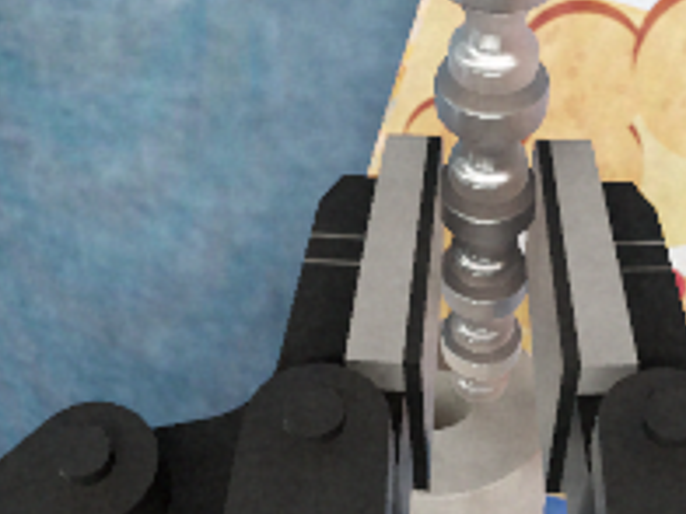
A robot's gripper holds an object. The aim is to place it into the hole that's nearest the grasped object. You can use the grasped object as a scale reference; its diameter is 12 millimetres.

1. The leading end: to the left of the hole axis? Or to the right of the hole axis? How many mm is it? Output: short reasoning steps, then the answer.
Leading end at x=480, y=382, hole at x=433, y=398
Gap along the axis ≈ 3.8 mm
Pushed straight in, it lands at x=479, y=397
Its miss has a component of 46.6 px right
Scale that way ≈ 6.04 px/mm
Offset = 46.6 / 6.04 = 7.7 mm
Answer: right, 7.7 mm
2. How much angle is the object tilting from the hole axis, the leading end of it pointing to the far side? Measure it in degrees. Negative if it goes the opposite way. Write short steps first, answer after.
If it were straight, the object would be seen about 42° from end-on
It's seen about 28° from end-on
Its rear end leans 42 - 28 = 14° to the near side, so its leading end points to the far side
Answer: 14
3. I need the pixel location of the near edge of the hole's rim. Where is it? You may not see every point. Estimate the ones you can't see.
x=433, y=430
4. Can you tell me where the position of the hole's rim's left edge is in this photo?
x=392, y=398
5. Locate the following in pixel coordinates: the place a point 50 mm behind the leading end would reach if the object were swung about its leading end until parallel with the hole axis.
x=486, y=113
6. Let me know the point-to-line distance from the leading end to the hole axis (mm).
7.7 mm
